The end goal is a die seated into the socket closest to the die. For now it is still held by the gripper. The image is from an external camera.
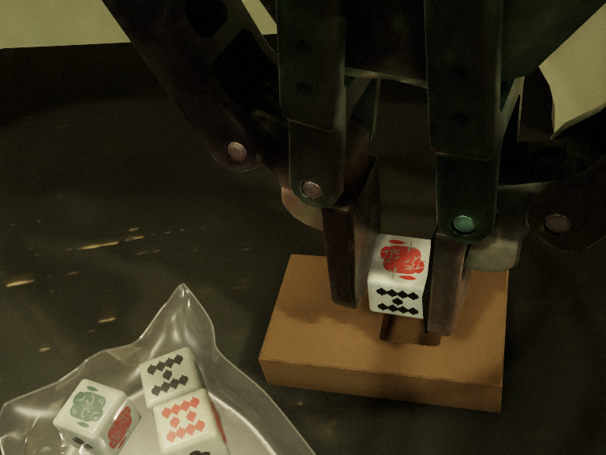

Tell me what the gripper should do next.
Tilt the die's upper end 5° away from the viewer, pivoting on its bottom. Move the die 2.0 mm to the right and 1.6 mm away from the viewer. Then slide it straight in.
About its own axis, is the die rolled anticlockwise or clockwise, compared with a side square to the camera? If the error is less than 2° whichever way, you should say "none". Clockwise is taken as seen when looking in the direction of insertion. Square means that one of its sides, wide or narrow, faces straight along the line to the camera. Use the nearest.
clockwise
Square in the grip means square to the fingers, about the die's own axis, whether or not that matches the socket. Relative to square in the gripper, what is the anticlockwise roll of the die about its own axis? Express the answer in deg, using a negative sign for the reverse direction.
+10
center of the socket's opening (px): (412,318)
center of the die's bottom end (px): (402,292)
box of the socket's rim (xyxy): [378, 292, 445, 346]
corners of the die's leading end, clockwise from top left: (379,264), (435,271), (427,321), (369,313)
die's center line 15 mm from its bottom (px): (401,260)
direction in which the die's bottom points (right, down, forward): [0.13, 0.61, 0.78]
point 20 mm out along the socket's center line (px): (408,275)
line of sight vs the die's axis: 32°
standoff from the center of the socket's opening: 15.0 mm
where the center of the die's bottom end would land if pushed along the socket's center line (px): (406,323)
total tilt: 6°
